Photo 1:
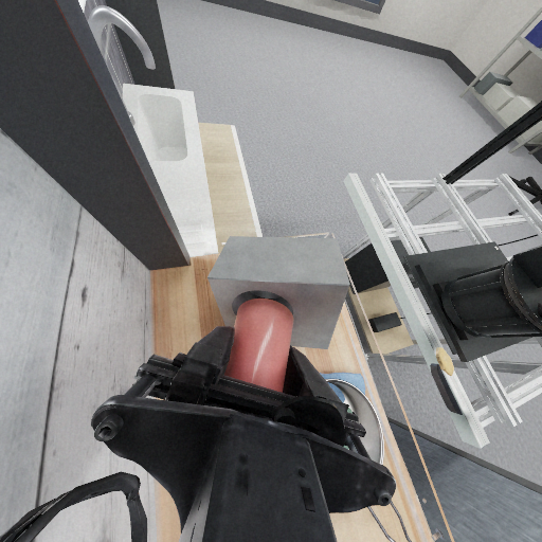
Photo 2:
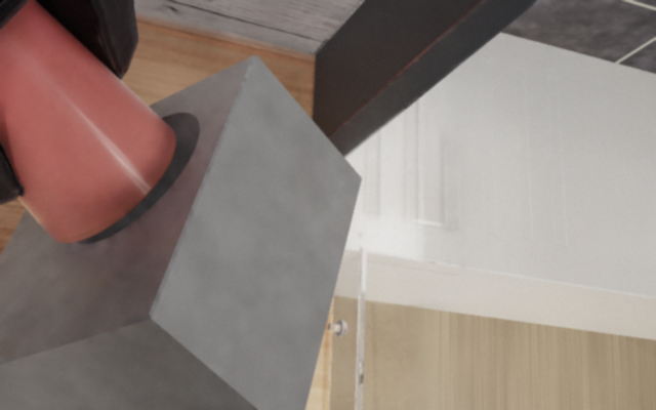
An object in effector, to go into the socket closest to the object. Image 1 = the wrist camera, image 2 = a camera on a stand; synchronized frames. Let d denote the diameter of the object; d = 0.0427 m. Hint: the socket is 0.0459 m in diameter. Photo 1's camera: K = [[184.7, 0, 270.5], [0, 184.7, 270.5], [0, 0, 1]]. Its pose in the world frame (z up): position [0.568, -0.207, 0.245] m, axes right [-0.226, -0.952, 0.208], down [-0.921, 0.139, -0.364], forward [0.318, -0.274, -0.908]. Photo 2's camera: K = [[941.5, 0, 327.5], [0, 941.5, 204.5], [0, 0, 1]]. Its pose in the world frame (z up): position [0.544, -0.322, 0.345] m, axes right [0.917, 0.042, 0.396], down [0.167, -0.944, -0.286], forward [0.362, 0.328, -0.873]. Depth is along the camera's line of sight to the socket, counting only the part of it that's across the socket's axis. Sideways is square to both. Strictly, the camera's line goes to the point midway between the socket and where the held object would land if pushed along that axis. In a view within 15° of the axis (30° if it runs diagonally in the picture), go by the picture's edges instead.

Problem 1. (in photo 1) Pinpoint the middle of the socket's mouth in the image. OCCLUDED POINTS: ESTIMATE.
(262, 311)
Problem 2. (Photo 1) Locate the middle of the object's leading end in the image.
(265, 318)
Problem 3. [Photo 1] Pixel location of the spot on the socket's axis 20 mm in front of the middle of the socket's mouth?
(257, 336)
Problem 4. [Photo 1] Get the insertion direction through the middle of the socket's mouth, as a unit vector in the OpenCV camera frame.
[0.11, -0.66, 0.74]
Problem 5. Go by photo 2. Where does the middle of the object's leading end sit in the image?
(111, 181)
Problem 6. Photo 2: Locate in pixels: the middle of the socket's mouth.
(132, 175)
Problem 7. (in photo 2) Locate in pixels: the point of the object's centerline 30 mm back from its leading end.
(34, 100)
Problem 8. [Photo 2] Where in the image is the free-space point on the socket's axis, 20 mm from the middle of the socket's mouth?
(79, 124)
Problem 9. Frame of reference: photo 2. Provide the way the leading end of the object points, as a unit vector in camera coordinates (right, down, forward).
[0.52, 0.66, 0.55]
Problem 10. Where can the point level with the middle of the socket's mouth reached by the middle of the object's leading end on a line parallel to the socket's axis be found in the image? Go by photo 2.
(117, 186)
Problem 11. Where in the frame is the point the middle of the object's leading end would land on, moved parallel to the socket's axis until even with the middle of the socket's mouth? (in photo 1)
(265, 315)
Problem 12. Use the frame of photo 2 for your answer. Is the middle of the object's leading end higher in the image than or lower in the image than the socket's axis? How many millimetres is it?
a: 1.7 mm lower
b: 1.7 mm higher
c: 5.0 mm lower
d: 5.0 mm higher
c
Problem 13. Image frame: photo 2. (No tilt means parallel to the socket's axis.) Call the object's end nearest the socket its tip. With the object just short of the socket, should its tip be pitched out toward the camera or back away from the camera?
Out toward the camera
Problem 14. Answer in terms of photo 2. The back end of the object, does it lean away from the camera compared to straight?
No
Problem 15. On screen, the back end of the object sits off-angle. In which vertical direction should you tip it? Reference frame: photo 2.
Down
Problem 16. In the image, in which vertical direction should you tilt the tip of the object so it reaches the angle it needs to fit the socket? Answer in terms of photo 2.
Up
